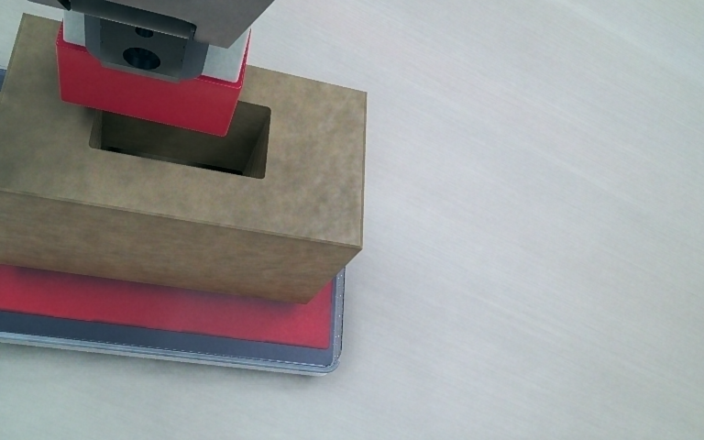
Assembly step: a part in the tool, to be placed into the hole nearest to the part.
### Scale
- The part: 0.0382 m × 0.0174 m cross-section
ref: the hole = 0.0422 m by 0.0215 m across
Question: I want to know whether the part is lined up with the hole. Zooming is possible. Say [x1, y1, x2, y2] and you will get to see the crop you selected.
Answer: [0, 0, 380, 380]
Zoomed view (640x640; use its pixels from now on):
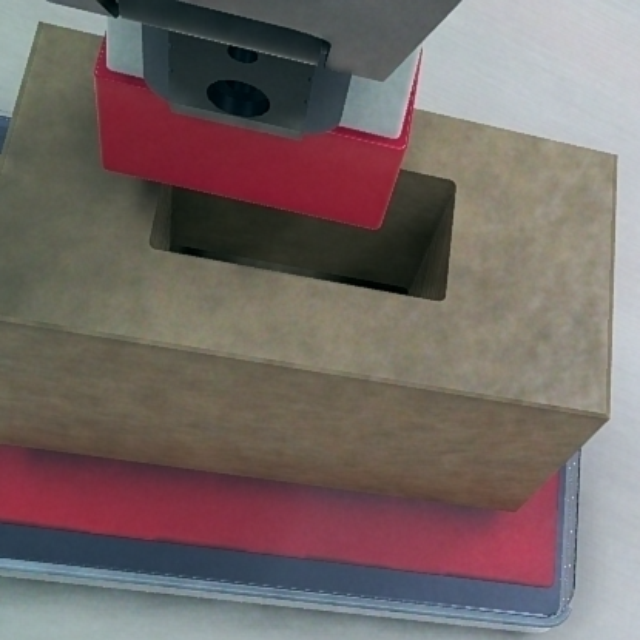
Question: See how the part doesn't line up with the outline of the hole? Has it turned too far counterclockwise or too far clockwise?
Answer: clockwise
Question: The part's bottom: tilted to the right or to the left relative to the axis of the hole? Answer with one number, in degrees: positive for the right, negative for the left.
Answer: +1
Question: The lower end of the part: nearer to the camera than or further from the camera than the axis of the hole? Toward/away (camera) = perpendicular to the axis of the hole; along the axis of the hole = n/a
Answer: Further
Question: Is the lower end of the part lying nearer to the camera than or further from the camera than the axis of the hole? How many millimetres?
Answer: Further, 5 mm
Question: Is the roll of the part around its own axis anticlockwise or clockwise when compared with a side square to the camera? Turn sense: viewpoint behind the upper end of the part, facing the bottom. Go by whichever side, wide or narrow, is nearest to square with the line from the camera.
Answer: Clockwise
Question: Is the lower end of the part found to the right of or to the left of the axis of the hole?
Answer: Left
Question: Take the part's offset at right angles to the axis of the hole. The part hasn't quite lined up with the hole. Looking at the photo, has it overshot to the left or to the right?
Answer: It has overshot to the left.
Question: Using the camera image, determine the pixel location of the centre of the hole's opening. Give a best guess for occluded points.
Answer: (311, 212)
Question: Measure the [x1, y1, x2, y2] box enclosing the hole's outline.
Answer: [147, 120, 456, 302]
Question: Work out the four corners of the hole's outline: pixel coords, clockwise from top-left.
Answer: (175, 120), (456, 181), (445, 302), (147, 247)
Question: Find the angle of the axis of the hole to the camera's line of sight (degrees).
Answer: 30 degrees
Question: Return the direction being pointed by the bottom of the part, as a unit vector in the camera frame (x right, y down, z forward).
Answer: [-0.32, 0.37, 0.87]
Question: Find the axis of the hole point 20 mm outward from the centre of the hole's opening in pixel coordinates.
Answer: (329, 138)
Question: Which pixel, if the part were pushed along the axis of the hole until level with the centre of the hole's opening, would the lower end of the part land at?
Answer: (252, 171)
